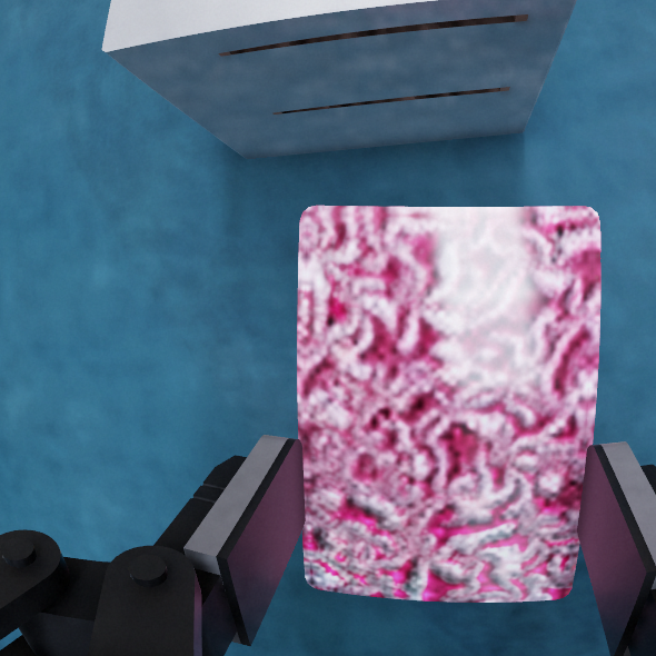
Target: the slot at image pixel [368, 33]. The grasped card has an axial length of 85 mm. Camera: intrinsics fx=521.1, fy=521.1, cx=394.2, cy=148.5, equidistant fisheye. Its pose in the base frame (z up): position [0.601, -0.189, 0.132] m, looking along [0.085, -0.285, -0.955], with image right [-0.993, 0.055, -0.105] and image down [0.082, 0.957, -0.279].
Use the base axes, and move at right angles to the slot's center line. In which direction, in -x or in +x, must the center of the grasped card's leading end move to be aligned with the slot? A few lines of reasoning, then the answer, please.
Move right ≈ -12.8 mm, along [-1.00, -0.01, -0.05]
Move away from the camera ≈ -5.4 mm, along [0.05, 0.00, -1.00]
x: -12.8 × -1.0 + -5.4 × 0.05 = 12.5 mm
Answer: +x
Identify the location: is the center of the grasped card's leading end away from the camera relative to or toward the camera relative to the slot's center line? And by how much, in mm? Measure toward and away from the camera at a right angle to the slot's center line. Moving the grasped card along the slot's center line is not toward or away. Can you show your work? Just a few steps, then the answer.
Leading end at (450, 206), slot at (368, 33)
Gap along the axis ≈ 34.1 mm
Pushed straight in, it lands at (433, 40)
Its miss has a component of 13.1 px away from the camera
Scale that way ≈ 2.41 px/mm
Offset = 13.1 / 2.41 = 5.4 mm
Answer: away, 5.4 mm
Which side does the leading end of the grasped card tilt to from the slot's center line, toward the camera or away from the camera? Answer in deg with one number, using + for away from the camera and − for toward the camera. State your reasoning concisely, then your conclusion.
If it were straight, the grasped card would be seen about 80° from end-on
It's seen about 86° from end-on
Its rear end leans 86 - 80 = 6° away from the camera, so its leading end points toward the camera
Answer: -6
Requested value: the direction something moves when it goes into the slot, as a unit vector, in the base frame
[0.01, -1.00, 0.00]
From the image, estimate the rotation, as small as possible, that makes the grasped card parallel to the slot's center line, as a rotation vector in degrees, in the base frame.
[6, 0, 6]
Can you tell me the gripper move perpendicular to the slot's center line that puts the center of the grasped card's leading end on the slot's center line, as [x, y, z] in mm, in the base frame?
[12.5, 0.2, 6.1]
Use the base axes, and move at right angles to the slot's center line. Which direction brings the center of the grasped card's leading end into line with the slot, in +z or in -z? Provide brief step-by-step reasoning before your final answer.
Move right ≈ -12.8 mm, along [-1.00, -0.01, -0.05]
Move away from the camera ≈ -5.4 mm, along [0.05, 0.00, -1.00]
z: -12.8 × -0.05 + -5.4 × -1.0 = 6.0 mm
Answer: +z
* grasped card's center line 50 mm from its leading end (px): (444, 465)
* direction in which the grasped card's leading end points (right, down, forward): [0.02, -0.98, 0.17]
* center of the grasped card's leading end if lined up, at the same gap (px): (378, 207)
